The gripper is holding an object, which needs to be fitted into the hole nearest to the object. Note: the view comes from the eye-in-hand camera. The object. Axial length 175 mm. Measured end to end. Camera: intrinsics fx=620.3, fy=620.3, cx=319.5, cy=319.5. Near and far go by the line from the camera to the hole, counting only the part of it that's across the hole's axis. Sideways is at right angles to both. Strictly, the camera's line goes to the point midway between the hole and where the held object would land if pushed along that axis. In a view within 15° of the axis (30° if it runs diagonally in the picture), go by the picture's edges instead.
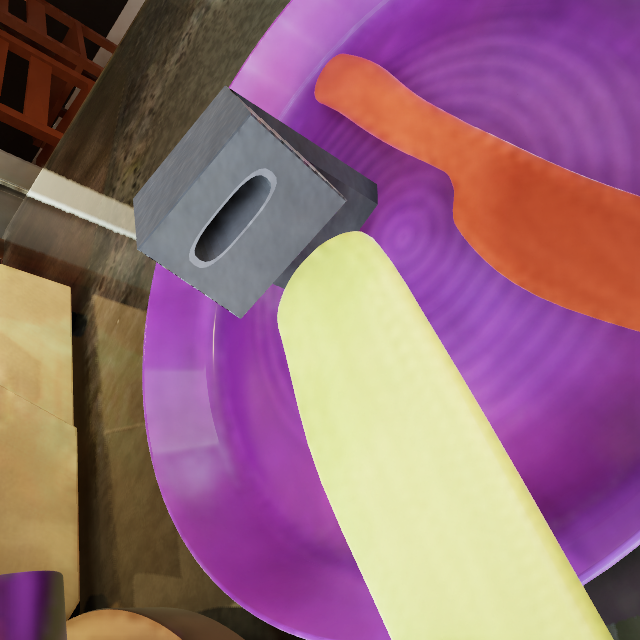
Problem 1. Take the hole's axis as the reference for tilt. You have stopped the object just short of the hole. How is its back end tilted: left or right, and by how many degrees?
Left, 3°

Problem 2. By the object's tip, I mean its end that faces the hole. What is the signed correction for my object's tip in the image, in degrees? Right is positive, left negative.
-3°

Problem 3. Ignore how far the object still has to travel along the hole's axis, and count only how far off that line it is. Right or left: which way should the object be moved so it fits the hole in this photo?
left
